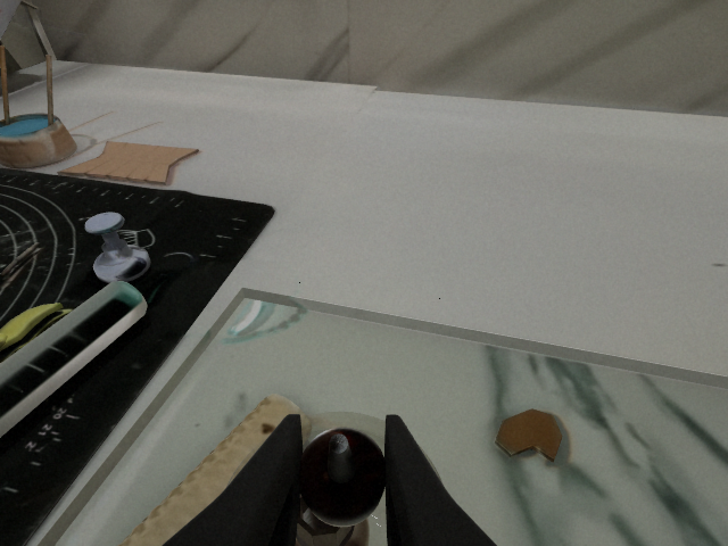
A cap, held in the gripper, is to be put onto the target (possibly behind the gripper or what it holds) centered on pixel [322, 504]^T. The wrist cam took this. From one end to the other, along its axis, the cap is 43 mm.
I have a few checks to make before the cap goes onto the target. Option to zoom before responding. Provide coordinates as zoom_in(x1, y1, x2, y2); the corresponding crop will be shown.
zoom_in(190, 196, 540, 546)
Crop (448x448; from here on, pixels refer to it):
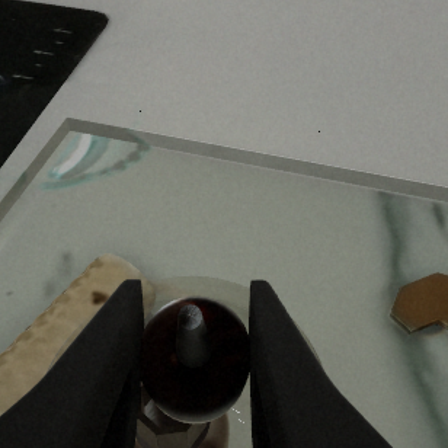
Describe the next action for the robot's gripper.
Tilt the cap's back end 17 degrees farther from the camera, pivoting on its bottom. Move the cap 6 mm left. Then push it straight on.
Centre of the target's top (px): (169, 395)
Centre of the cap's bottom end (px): (196, 366)
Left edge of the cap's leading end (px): (144, 372)
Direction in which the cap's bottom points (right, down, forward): [-0.02, 0.55, 0.83]
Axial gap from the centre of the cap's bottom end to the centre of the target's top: 12 mm
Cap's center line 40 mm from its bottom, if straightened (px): (191, 244)
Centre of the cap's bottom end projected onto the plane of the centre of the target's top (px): (197, 391)
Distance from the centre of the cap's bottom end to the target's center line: 6 mm
